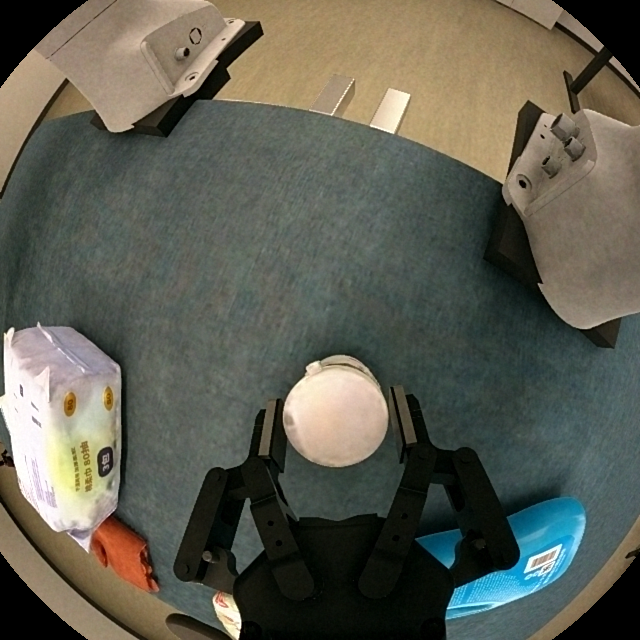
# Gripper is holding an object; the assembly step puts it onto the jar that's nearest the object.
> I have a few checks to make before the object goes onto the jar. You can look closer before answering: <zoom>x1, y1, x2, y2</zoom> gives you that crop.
<zoom>270, 360, 420, 510</zoom>
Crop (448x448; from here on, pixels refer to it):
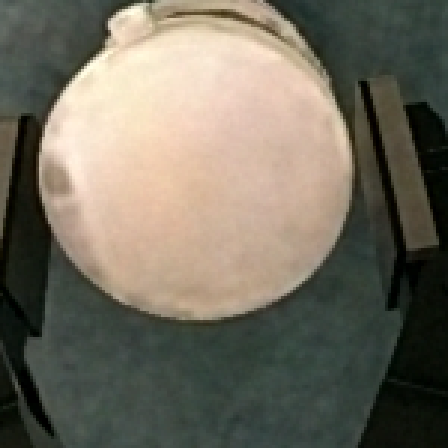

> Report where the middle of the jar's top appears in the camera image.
[204, 131]

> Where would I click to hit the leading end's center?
[198, 159]

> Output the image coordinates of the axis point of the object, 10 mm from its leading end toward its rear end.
[195, 176]

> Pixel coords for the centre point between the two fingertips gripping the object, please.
[198, 136]

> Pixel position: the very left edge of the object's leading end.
[54, 146]

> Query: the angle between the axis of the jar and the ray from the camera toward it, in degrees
17°

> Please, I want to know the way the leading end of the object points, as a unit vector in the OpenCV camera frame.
[0.11, 0.04, 0.99]

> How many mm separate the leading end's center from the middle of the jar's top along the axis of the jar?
9.4 mm

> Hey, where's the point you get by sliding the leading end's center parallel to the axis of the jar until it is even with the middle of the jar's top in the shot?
[200, 143]

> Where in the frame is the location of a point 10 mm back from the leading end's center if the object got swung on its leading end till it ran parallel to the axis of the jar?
[197, 178]

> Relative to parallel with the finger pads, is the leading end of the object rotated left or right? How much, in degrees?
0°

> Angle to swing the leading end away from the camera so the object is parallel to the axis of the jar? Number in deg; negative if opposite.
-2

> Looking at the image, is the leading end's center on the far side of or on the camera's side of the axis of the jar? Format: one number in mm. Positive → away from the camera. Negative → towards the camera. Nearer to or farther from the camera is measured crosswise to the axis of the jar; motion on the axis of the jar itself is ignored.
+2.5

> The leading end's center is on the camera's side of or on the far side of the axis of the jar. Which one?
far side
